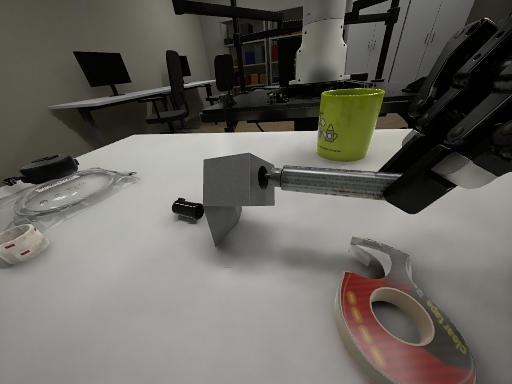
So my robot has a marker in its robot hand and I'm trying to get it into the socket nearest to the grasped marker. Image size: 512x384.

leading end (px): (264, 175)
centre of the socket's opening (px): (263, 178)
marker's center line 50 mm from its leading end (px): (335, 181)
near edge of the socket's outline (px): (257, 178)
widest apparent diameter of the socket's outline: 25 px
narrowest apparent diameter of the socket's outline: 10 px
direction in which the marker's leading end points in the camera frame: [-0.97, -0.10, 0.22]
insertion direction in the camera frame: [-0.89, 0.03, 0.46]
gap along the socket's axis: 3.1 mm
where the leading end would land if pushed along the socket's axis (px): (260, 176)
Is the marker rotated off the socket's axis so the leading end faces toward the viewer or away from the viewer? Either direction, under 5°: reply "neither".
toward
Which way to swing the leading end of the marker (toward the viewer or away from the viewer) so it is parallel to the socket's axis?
away
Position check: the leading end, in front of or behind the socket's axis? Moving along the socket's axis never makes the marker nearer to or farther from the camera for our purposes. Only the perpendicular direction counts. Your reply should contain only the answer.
in front
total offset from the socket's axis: 5.1 mm
